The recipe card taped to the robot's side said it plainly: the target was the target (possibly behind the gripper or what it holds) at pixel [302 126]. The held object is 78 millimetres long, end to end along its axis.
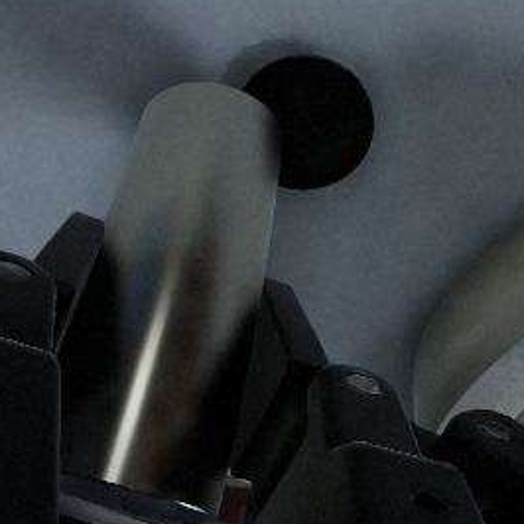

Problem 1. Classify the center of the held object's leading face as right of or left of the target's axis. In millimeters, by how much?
19 mm left
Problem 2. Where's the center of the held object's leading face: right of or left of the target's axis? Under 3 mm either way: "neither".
Left
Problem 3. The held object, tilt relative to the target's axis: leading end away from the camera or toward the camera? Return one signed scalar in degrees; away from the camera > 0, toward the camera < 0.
-24
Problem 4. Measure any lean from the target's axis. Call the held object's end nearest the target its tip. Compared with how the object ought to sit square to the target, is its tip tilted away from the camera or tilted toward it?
Toward it
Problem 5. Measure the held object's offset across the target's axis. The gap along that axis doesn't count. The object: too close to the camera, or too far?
Too far
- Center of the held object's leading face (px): (211, 136)
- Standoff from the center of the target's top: 9 mm
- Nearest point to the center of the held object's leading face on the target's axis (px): (301, 140)
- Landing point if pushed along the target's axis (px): (218, 122)
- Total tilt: 24 degrees
